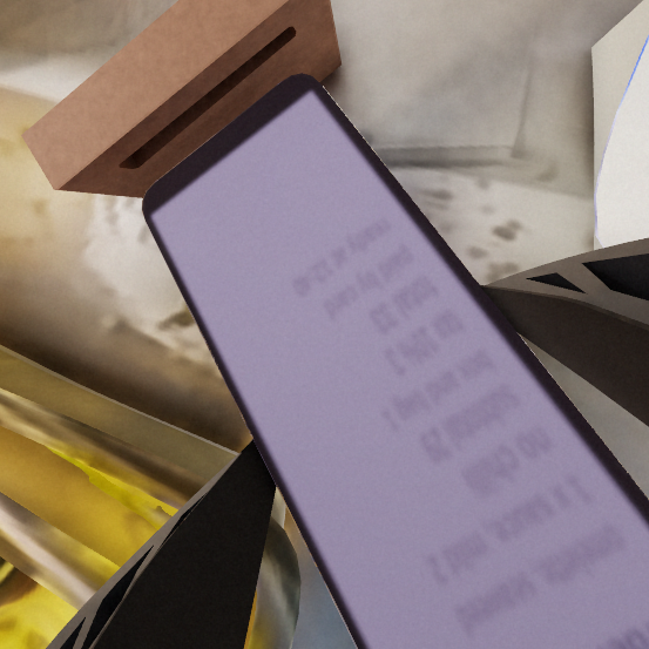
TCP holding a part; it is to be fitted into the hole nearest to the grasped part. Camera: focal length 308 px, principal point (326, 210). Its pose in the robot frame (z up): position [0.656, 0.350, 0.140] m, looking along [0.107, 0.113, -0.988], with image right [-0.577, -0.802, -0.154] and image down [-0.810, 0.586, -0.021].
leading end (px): (220, 135)
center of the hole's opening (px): (208, 102)
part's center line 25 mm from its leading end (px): (256, 192)
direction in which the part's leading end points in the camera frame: [-0.55, -0.80, 0.26]
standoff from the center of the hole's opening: 12.3 mm
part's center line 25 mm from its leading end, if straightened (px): (260, 194)
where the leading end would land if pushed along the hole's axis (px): (201, 107)
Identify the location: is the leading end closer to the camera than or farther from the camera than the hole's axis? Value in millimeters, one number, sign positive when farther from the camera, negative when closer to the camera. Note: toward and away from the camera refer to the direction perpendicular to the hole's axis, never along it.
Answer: +0.3
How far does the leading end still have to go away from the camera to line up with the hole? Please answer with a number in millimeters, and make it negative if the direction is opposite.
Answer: -0.3
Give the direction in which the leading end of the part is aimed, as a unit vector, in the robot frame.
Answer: [0.99, 0.00, -0.15]
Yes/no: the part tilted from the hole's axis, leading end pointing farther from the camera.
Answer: yes
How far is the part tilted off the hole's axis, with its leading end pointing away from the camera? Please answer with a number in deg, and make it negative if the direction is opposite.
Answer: +8.5
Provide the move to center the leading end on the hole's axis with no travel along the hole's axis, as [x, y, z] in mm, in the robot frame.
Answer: [0.0, -3.0, -0.5]
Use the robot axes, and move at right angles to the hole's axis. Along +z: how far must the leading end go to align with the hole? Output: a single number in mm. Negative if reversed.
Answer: -0.5
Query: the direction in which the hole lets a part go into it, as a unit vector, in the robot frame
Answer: [1.00, 0.00, 0.00]
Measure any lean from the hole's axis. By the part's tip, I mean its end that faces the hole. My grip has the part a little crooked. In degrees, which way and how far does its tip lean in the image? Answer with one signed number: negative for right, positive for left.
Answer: -1.9°
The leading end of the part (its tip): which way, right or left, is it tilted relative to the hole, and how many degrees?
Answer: Right, 1.9°
